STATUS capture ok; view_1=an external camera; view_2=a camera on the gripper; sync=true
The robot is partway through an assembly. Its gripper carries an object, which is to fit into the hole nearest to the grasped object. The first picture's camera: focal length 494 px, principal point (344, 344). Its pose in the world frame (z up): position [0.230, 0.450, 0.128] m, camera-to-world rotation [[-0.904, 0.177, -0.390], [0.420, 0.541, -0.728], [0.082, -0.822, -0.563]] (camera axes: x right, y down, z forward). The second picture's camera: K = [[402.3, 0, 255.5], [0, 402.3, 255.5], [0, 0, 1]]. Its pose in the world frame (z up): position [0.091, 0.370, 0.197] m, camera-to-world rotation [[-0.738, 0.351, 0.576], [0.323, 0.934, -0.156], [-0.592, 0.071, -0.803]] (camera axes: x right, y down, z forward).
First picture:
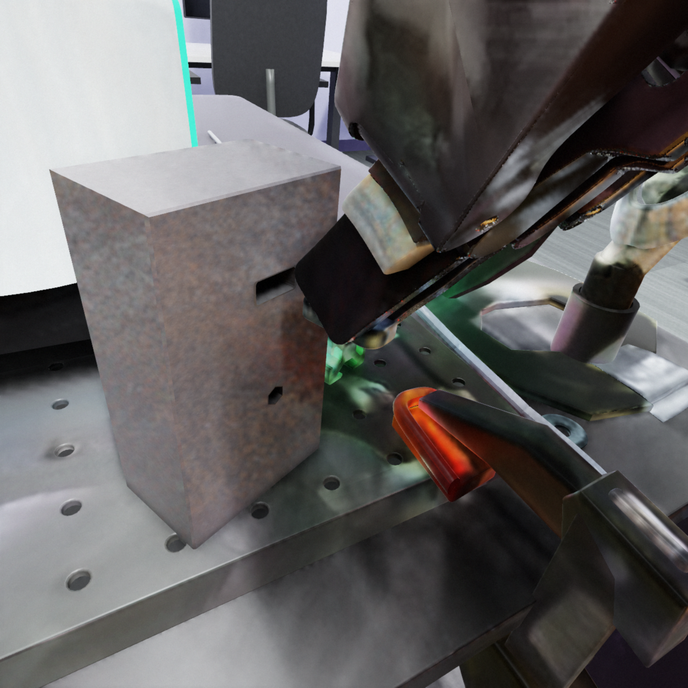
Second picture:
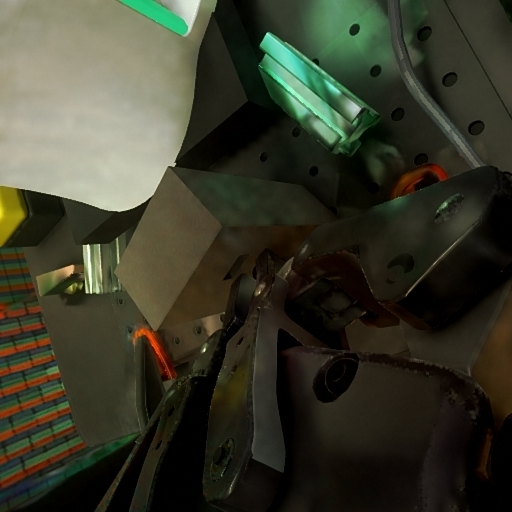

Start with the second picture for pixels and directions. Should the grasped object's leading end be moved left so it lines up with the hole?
Yes
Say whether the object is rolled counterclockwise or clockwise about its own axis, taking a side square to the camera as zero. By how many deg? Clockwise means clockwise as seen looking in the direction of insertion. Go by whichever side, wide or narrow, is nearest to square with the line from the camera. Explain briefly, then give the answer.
Across its leading end, its midline runs from (252, 271) to (267, 253)
Square to the camera, that would run from (250, 271) to (269, 254)
So it's rolled about 27° counterclockwise
So: Counterclockwise, 27 degrees
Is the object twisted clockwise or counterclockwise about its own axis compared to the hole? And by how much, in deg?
Clockwise, 3 degrees
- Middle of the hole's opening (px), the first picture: (276, 285)
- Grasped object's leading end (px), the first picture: (312, 299)
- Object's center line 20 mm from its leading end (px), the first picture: (374, 329)
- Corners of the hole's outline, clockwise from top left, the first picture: (255, 282), (295, 266), (294, 288), (256, 305)
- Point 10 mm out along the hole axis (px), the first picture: (306, 300)
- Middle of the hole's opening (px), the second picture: (235, 267)
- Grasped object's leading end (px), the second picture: (259, 262)
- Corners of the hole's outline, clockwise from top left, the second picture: (238, 256), (248, 255), (232, 278), (222, 280)
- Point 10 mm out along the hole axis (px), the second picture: (250, 284)
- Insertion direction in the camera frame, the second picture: [-0.62, -0.68, 0.40]
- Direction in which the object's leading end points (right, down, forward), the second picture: [-0.61, -0.69, 0.40]
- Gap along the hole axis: 5.5 mm
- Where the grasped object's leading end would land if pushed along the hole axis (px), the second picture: (251, 253)
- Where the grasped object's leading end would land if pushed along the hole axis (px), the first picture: (296, 291)
